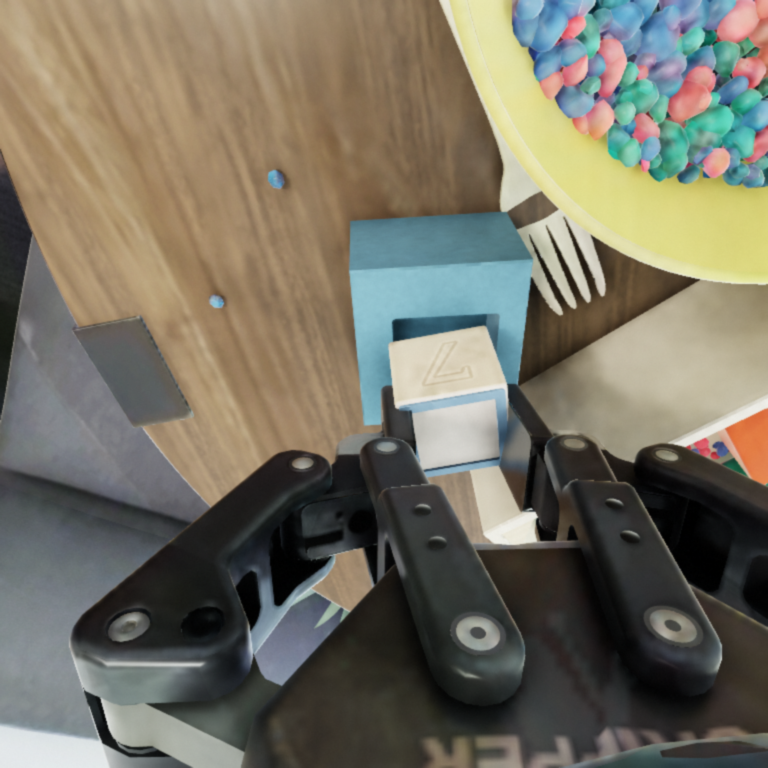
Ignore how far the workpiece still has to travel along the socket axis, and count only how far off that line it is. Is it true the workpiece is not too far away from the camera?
Yes
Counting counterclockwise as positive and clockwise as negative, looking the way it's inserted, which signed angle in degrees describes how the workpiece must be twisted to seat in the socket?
-8°
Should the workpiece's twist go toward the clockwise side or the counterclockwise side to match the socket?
clockwise
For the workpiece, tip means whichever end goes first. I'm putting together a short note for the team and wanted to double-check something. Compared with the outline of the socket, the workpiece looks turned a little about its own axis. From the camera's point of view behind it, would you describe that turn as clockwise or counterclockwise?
Counterclockwise
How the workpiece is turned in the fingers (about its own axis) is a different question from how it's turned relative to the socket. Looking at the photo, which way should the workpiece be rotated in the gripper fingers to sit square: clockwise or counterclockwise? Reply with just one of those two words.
clockwise
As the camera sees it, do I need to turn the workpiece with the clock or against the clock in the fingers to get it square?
with
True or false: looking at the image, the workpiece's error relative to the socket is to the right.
False
